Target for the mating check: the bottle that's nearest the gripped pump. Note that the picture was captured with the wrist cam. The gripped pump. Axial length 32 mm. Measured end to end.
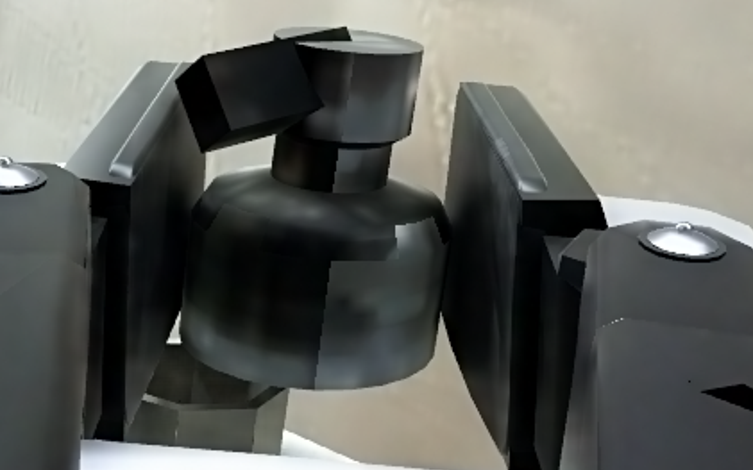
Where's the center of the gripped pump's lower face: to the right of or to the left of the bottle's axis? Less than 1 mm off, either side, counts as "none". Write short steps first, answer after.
Leading end at (307, 342), bottle at (190, 371)
Gap along the axis ≈ 4.5 mm
Pushed straight on, it lands at (301, 385)
Its miss has a component of 111.9 px right
Scale that way ≈ 10.11 px/mm
Offset = 111.9 / 10.11 = 11.1 mm
Answer: Right

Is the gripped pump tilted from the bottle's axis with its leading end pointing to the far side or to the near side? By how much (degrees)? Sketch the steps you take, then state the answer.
If it were straight, the gripped pump would be seen about 71° from end-on
It's seen about 68° from end-on
Its tail end leans 71 - 68 = 3° to the near side, so its leading end points to the far side
Answer: 3 deg to the far side

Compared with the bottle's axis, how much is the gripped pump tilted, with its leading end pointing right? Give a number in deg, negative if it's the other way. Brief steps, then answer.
Leading end at (307, 342)
30 mm back along its center line: (348, 42)
If it were straight, that would be at (350, 41)
The difference has a component of 2.2 px left
At about 10.7 px/mm, that's 2.2 / 10.7 = 0.2 mm
Its tail end leans asin(0.2 / 30) = 0° that way
Answer: 0
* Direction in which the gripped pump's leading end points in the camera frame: [-0.13, 0.96, 0.24]
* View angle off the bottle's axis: 69 deg
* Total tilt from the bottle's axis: 2 deg
